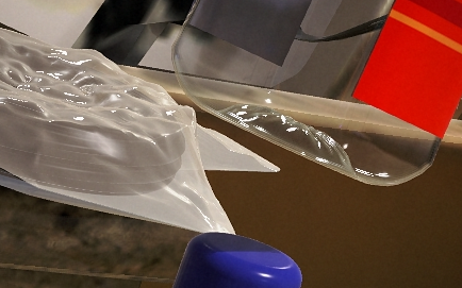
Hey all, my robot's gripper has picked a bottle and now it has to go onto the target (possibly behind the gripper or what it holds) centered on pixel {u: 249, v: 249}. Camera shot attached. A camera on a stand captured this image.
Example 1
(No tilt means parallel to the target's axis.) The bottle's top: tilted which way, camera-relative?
Away from the camera.
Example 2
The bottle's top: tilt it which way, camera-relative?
Toward the camera.
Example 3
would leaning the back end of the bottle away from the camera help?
no
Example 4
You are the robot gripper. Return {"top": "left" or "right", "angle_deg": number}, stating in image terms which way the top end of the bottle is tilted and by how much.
{"top": "right", "angle_deg": 6.5}
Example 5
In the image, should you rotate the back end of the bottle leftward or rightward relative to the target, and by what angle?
Leftward, 6.5°
